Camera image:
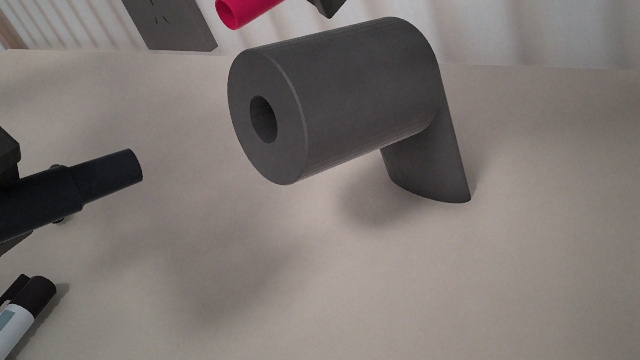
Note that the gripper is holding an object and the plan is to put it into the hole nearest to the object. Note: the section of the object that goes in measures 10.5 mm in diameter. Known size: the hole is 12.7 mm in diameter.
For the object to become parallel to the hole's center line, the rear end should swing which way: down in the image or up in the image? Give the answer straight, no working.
up

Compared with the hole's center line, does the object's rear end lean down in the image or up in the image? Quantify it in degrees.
down, 2 deg
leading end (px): (134, 165)
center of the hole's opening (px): (263, 119)
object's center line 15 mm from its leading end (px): (66, 189)
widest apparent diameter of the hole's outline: 50 px
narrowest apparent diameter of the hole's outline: 24 px
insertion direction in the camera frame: [0.78, -0.32, 0.54]
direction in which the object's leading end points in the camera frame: [0.76, -0.36, 0.55]
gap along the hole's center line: 34.6 mm
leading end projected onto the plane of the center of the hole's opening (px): (263, 123)
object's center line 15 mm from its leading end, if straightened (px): (65, 187)
